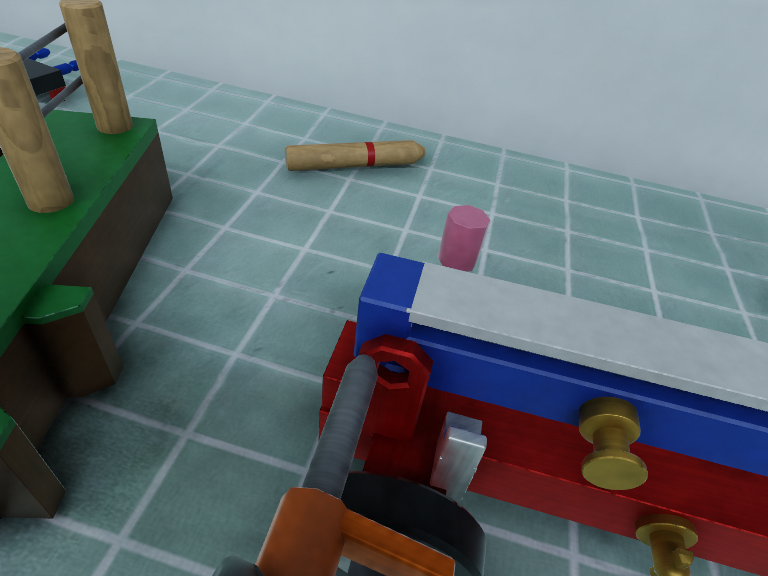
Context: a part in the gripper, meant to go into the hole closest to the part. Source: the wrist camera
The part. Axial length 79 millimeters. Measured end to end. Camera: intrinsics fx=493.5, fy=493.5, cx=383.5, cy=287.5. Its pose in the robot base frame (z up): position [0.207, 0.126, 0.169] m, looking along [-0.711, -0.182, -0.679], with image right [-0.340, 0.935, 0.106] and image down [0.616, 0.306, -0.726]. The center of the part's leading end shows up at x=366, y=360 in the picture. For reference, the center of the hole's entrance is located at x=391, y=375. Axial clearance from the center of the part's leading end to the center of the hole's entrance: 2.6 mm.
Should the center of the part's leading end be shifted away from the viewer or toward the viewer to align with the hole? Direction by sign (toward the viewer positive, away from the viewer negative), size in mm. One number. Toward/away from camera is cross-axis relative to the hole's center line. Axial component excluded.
-6.0
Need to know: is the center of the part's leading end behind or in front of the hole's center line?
In front
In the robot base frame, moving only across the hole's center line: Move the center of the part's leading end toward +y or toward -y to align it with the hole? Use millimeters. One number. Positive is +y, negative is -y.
6.7
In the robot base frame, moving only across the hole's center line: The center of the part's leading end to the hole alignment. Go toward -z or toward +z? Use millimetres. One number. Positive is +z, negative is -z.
-6.7
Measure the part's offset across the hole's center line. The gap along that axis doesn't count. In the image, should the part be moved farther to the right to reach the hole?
Yes
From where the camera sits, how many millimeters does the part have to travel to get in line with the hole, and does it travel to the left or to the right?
7.4 mm, to the right
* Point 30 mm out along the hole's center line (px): x=359, y=483
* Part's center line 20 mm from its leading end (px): x=342, y=428
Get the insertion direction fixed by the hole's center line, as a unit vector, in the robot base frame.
[-0.99, -0.10, 0.00]
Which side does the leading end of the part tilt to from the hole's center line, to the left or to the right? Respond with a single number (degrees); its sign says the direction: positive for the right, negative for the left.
-1
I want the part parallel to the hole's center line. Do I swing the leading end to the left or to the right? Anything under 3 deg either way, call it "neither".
neither
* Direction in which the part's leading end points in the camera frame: [0.23, -0.64, 0.74]
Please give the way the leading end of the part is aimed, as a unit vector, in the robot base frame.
[-0.99, -0.12, -0.01]
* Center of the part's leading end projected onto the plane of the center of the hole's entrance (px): x=368, y=352
